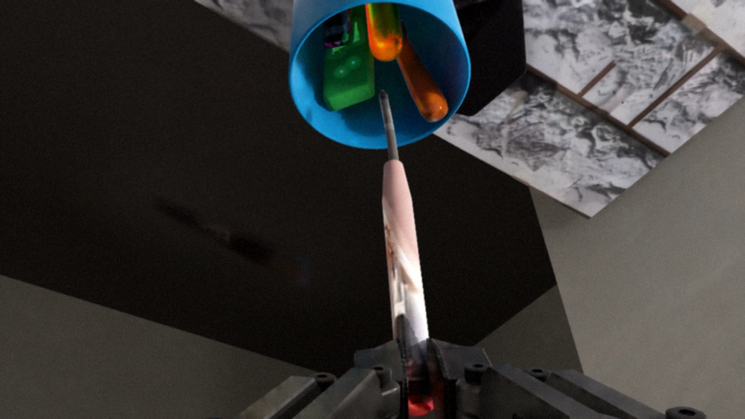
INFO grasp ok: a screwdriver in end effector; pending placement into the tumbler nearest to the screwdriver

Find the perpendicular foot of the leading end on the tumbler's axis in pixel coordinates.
[380, 83]
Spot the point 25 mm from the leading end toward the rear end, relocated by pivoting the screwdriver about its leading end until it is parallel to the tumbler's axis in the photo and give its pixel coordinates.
[386, 125]
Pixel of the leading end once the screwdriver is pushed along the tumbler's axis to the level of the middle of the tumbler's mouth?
[382, 88]
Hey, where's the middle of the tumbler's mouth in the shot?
[379, 81]
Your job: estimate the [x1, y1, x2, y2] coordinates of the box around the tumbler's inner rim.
[293, 3, 466, 146]
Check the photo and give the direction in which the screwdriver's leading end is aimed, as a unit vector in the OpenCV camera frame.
[-0.05, -0.71, 0.71]
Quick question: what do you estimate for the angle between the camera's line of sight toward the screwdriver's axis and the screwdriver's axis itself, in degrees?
35.7
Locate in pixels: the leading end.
[382, 90]
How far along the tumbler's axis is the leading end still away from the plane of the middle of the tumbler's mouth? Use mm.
2 mm
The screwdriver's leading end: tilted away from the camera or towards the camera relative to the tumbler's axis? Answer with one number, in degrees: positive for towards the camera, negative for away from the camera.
-1.1
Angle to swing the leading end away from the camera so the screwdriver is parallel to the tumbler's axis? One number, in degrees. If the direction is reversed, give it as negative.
-1.1
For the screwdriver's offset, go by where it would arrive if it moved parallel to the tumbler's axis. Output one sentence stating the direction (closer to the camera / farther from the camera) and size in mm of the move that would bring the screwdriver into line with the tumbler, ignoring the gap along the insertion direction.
Move it 4 mm closer to the camera.
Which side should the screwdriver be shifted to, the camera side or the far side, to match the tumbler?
The camera side, 4 mm.
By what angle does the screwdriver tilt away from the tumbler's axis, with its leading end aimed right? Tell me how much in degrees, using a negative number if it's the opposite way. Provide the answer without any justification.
0.2
